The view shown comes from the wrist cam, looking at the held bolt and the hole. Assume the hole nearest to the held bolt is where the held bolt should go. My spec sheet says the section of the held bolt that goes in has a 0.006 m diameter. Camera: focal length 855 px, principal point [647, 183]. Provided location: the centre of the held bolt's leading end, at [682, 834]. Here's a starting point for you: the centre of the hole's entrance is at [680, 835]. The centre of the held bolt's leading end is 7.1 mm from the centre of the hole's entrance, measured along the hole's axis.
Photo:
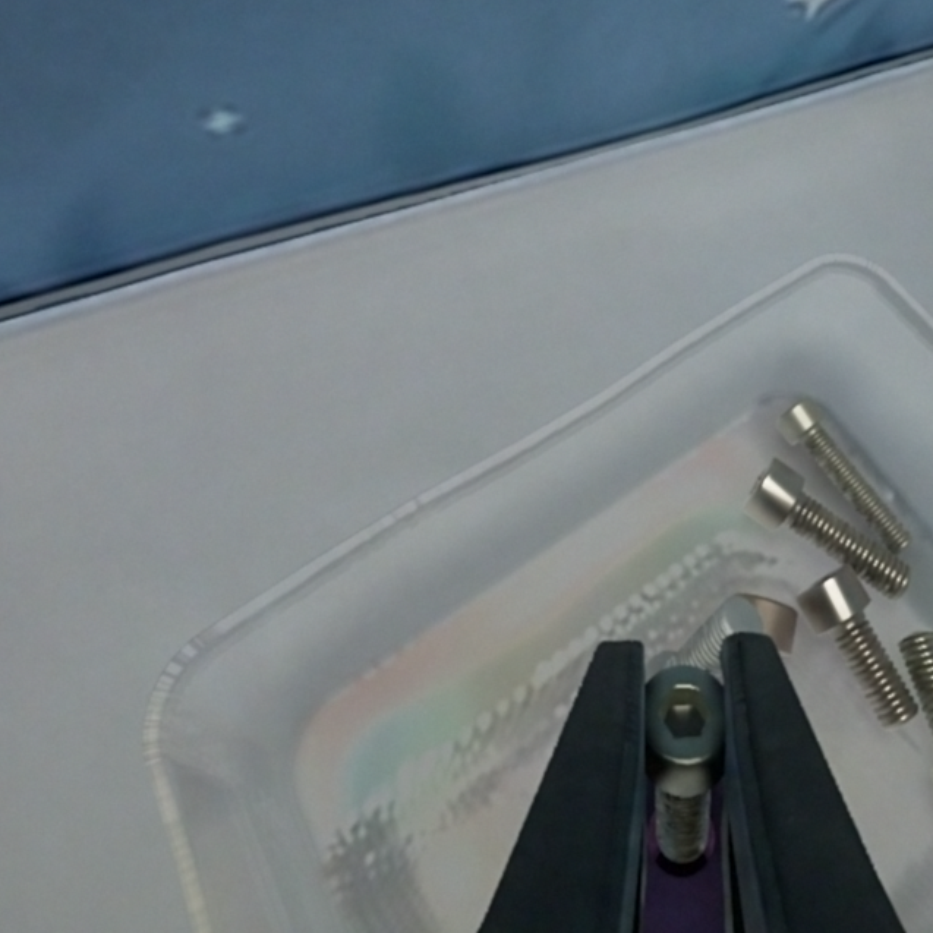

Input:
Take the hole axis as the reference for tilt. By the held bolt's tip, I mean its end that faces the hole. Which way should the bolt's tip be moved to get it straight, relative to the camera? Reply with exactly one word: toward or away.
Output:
away
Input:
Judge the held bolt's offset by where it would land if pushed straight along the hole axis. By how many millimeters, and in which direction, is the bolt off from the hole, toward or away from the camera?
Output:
2.0 mm toward the camera
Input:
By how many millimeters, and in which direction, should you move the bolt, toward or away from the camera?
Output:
2.0 mm away from the camera
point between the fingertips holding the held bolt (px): [683, 673]
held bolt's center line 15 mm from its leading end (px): [683, 771]
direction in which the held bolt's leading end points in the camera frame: [0.01, 0.85, 0.52]
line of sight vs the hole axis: 16 deg
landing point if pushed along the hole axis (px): [682, 855]
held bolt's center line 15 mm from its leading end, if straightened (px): [681, 784]
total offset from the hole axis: 2.0 mm
